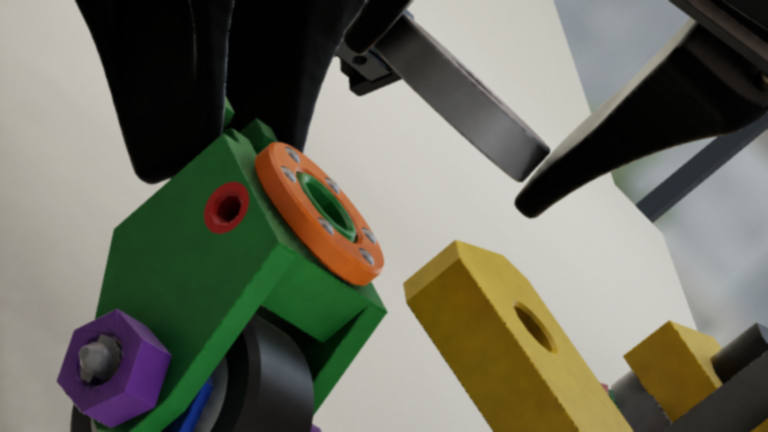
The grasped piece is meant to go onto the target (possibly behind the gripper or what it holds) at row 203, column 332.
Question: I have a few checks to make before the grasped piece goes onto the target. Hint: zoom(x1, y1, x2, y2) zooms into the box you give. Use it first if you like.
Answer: zoom(230, 0, 590, 360)
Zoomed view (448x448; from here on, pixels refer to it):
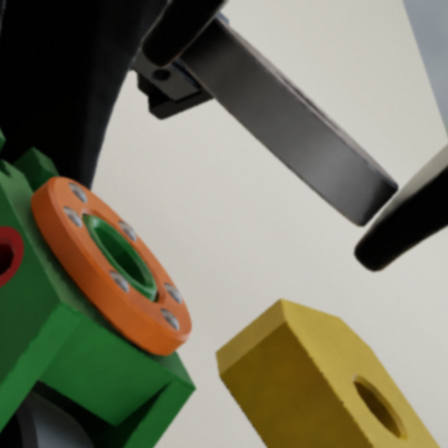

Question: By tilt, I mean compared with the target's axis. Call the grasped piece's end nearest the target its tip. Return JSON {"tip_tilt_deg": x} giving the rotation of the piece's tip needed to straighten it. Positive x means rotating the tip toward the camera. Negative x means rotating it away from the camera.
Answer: {"tip_tilt_deg": -8}

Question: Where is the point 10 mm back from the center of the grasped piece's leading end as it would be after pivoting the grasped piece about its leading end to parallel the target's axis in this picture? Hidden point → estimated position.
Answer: (310, 108)

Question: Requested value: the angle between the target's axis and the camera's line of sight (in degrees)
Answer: 76

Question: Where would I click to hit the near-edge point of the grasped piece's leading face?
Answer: (263, 145)

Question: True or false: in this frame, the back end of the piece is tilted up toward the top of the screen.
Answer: True

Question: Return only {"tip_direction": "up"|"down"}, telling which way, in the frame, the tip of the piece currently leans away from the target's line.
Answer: {"tip_direction": "down"}

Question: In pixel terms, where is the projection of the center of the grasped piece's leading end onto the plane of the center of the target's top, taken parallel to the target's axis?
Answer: (131, 260)

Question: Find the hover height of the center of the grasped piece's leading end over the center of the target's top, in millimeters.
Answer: 34.7

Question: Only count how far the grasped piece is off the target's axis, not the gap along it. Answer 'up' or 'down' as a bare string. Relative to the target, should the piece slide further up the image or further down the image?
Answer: up

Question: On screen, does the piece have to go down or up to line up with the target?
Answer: Up

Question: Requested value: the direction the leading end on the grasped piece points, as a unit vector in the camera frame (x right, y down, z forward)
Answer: [-0.68, 0.73, 0.09]

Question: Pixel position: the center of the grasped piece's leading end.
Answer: (269, 143)

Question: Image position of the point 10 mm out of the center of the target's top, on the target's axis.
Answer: (166, 219)

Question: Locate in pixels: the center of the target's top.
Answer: (127, 252)
